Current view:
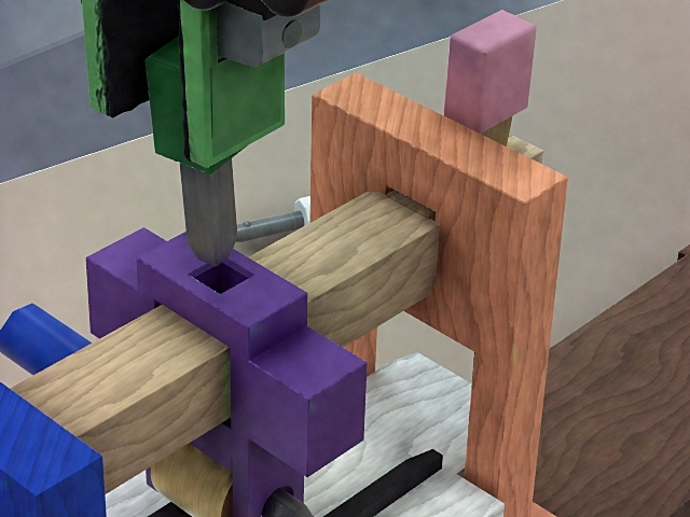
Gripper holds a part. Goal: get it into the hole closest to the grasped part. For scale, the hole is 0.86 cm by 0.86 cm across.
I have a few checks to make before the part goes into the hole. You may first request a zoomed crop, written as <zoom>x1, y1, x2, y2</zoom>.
<zoom>120, 130, 330, 340</zoom>
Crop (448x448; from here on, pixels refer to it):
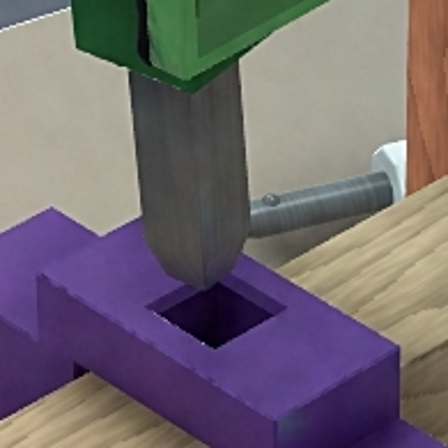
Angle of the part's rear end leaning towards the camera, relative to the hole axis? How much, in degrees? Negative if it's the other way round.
2
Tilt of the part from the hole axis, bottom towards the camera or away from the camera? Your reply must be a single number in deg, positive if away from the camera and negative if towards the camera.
2
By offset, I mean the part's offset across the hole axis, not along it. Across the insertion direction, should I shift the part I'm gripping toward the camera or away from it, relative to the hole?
I should shift it away from the camera.
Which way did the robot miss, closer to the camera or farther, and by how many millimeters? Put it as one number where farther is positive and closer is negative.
-1.5 mm
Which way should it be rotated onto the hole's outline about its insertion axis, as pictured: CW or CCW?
CW
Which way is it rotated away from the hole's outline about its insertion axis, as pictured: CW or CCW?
CCW
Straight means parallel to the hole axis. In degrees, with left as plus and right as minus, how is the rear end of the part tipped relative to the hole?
+3°
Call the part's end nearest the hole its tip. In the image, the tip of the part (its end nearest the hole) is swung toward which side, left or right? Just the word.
right
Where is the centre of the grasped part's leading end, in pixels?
(201, 272)
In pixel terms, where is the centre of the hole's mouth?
(216, 307)
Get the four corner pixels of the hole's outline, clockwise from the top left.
(151, 307), (218, 270), (280, 307), (214, 345)
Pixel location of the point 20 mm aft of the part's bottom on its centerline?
(187, 110)
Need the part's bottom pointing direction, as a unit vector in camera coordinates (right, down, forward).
[0.03, 0.80, 0.60]
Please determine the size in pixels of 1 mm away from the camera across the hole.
5.7
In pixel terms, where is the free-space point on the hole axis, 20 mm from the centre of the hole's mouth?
(213, 144)
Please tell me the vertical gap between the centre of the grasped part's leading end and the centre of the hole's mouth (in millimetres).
5.5 mm
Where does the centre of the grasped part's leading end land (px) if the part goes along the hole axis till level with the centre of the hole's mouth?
(202, 316)
